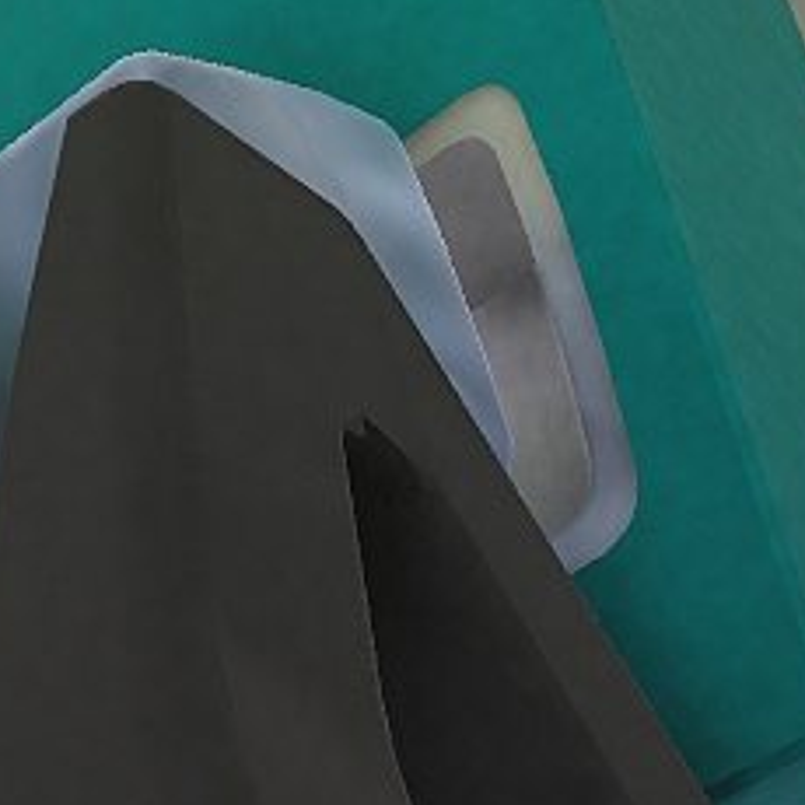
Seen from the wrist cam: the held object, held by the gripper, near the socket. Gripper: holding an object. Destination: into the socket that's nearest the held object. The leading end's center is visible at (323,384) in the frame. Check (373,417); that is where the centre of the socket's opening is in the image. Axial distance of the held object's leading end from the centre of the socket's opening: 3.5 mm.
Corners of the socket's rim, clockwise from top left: (178,347), (491,114), (608,503), (256,723)
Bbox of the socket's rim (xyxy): [178, 114, 608, 723]
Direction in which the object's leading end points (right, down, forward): [0.65, 0.17, 0.74]
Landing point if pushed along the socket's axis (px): (377,404)
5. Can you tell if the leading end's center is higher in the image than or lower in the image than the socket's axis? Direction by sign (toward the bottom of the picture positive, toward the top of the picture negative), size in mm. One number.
-1
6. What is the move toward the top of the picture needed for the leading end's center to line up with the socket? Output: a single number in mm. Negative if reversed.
-1
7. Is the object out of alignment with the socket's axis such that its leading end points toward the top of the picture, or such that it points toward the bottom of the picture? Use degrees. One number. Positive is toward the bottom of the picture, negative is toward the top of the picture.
-5.2
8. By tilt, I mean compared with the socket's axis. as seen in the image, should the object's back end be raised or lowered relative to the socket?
it should be raised.
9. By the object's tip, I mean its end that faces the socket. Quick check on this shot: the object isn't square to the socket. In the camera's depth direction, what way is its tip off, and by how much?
Away from the camera, 7.5°
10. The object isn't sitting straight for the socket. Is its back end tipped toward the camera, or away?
Toward
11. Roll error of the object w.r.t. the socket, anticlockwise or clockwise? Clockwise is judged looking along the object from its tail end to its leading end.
Clockwise
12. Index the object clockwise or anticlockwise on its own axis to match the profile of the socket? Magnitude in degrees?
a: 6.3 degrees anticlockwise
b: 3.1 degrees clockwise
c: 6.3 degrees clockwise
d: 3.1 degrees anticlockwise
d
